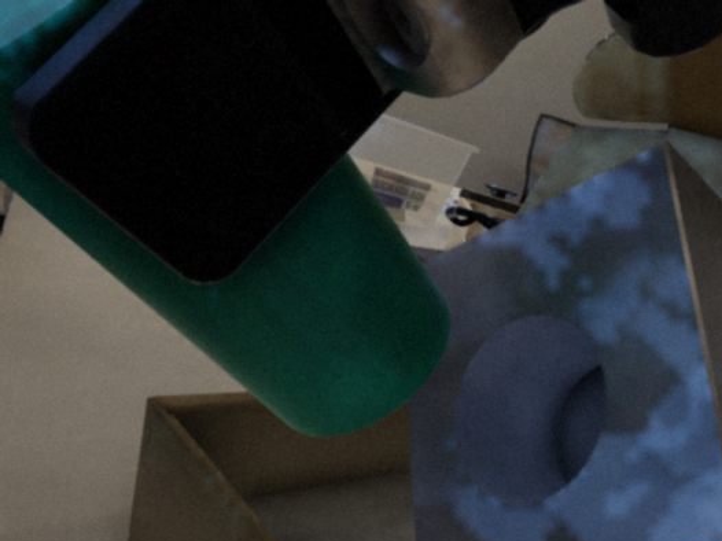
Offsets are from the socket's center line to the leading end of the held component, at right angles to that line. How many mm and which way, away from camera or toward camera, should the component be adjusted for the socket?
16.7 mm toward the camera.
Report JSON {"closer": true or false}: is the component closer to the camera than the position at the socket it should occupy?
{"closer": false}
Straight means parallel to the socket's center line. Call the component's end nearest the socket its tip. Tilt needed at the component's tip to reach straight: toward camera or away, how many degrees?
Toward, 6°
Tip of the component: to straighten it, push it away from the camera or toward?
Toward
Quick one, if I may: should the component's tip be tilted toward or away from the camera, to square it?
Toward
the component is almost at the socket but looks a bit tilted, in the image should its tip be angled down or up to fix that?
its tip should be angled up.
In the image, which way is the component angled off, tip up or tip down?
Tip down
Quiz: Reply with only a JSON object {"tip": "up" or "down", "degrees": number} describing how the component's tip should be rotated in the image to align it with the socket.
{"tip": "up", "degrees": 25}
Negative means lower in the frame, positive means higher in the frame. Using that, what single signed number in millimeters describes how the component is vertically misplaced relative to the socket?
+1.4 mm
